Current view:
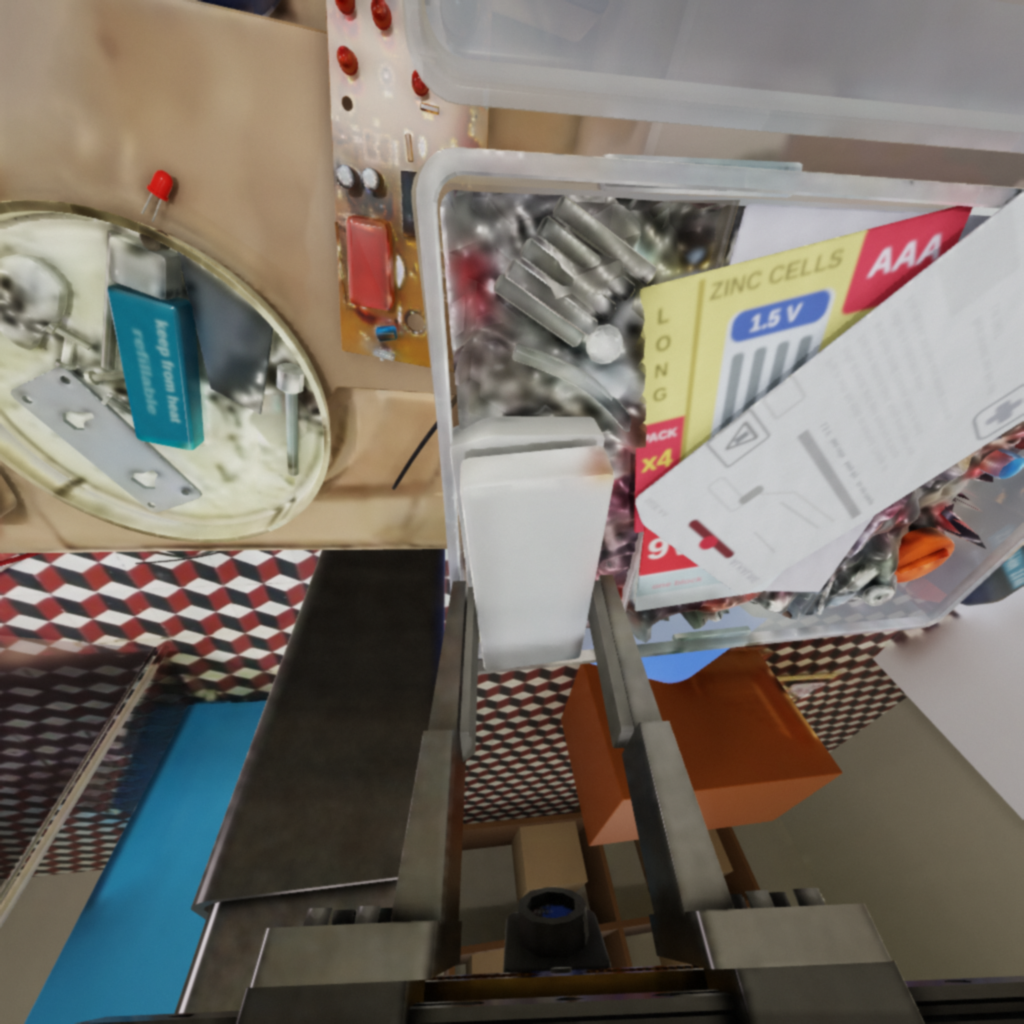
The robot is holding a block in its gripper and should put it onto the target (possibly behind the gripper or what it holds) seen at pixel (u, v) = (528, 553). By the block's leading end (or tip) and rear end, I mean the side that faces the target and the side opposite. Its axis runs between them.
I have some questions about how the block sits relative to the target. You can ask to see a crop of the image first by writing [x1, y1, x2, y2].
[310, 350, 710, 750]
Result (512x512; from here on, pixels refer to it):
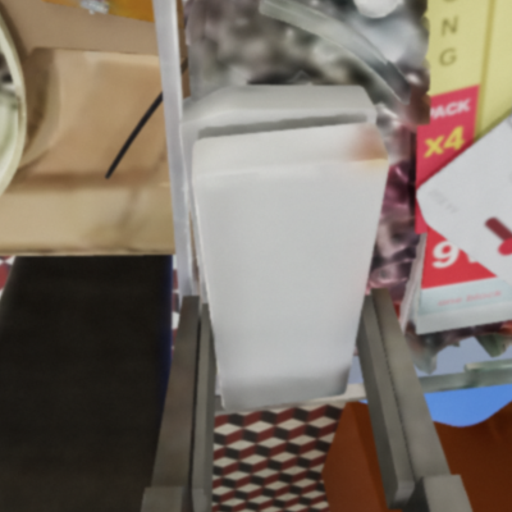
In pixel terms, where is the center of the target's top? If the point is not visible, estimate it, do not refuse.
(279, 259)
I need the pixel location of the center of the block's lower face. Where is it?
(283, 277)
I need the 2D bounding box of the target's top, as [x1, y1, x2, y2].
[175, 100, 382, 370]
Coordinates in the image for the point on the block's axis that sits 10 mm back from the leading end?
(290, 311)
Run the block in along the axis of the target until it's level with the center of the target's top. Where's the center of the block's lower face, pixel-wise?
(279, 259)
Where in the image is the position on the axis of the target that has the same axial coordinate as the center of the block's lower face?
(283, 277)
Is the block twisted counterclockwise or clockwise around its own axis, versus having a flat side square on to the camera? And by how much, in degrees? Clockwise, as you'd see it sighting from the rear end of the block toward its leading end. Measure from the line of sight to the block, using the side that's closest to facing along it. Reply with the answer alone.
9° clockwise
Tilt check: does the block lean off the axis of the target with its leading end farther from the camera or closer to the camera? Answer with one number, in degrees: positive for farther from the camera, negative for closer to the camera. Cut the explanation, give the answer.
-4
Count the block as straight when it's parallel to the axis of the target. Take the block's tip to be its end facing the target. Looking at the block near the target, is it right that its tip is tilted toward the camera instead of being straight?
Yes
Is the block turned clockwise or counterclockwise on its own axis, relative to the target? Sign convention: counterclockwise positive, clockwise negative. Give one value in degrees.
1
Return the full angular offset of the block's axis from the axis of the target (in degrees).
4
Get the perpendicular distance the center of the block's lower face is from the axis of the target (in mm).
0
